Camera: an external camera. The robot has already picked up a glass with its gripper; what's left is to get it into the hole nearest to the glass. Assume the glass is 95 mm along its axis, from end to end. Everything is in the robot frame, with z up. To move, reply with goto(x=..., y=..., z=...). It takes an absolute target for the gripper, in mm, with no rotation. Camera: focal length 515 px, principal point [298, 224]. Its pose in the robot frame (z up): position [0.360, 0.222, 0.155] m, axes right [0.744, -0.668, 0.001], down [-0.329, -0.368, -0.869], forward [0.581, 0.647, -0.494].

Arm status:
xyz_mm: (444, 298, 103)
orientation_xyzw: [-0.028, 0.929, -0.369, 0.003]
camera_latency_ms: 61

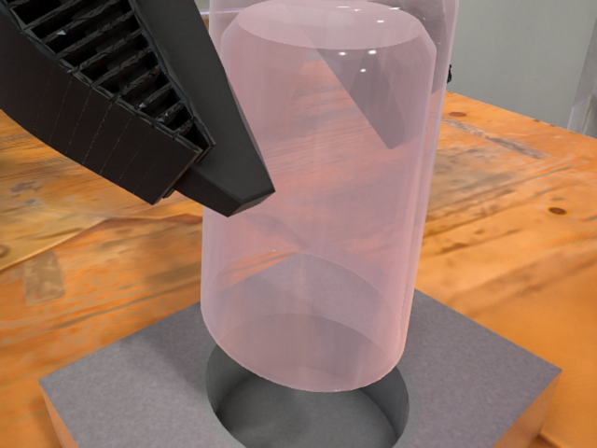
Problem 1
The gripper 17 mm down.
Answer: goto(x=444, y=298, z=86)

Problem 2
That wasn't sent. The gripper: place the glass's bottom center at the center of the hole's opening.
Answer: goto(x=442, y=294, z=79)

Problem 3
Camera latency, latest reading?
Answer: 61 ms
